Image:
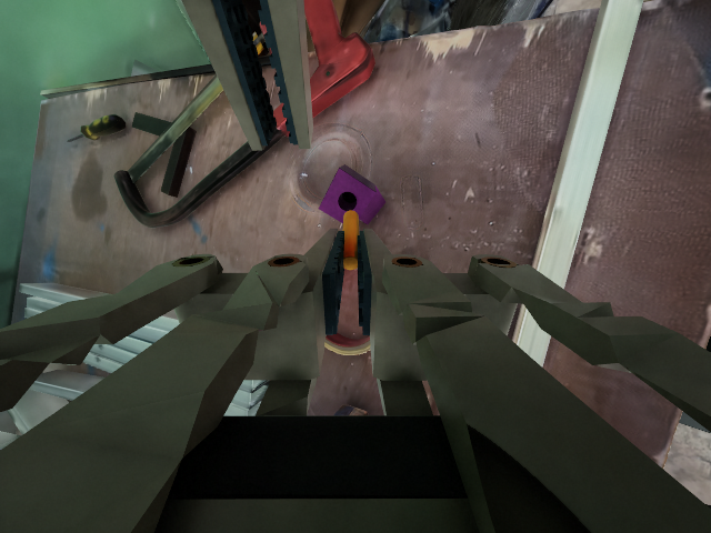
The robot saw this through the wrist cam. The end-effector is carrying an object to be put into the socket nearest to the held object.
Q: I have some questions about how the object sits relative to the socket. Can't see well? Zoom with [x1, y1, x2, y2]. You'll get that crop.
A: [280, 150, 400, 270]
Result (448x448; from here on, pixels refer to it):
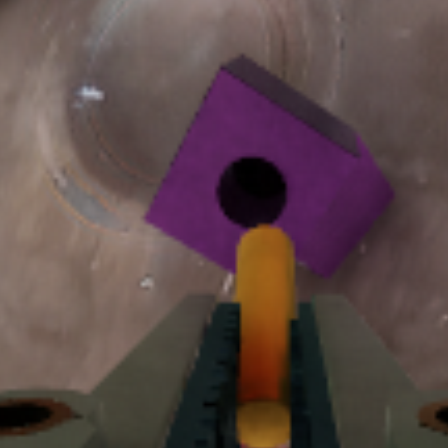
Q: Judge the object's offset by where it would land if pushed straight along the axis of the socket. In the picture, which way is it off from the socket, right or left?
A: right
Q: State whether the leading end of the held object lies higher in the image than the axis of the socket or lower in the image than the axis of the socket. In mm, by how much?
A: 4 mm lower
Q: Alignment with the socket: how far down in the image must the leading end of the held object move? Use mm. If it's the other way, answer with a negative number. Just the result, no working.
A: -4
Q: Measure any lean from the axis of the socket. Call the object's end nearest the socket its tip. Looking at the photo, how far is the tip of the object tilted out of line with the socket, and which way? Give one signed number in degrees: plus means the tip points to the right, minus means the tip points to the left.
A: -4°
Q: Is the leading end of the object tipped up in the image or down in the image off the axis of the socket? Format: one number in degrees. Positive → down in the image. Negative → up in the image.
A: -15
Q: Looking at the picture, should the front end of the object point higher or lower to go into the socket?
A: lower
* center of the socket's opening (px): (252, 193)
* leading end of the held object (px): (265, 242)
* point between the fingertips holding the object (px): (265, 374)
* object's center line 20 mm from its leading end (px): (264, 314)
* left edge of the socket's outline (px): (216, 193)
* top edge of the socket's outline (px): (251, 156)
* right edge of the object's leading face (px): (289, 242)
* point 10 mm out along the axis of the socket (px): (246, 205)
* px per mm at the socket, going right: 5.5
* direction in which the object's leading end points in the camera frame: [-0.01, -0.70, 0.71]
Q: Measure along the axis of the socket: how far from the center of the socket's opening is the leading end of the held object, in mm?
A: Hard to tell when looking along the axis: roughly 12 to 28 mm. A side view would help.
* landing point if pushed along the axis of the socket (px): (272, 217)
